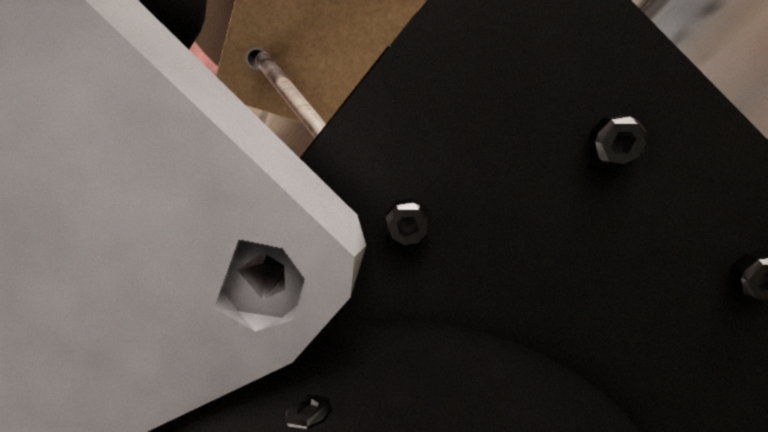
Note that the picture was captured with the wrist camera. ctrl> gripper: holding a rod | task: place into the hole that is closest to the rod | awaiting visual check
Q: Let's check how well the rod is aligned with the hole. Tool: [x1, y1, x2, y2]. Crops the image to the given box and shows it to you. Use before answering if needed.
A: [220, 20, 320, 120]
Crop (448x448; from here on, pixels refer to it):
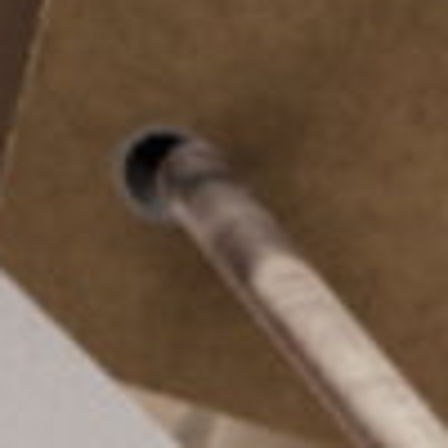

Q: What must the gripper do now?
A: Swing the rod's back end 25.4 deg to the left and 5.3 deg toward the viewer, pivoting on its leading end. Shift the rod 2 mm to the left and 1 mm away from the viewer. Then push it straight in.

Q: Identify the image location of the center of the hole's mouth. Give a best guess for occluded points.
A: [167, 175]

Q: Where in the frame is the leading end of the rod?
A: [189, 175]

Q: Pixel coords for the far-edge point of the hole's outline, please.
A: [162, 216]

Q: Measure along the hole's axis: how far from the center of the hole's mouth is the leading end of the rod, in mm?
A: 3 mm

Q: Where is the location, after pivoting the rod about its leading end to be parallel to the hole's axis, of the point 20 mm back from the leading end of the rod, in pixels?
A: [180, 253]

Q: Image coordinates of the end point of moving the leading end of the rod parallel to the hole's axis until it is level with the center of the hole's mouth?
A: [190, 165]
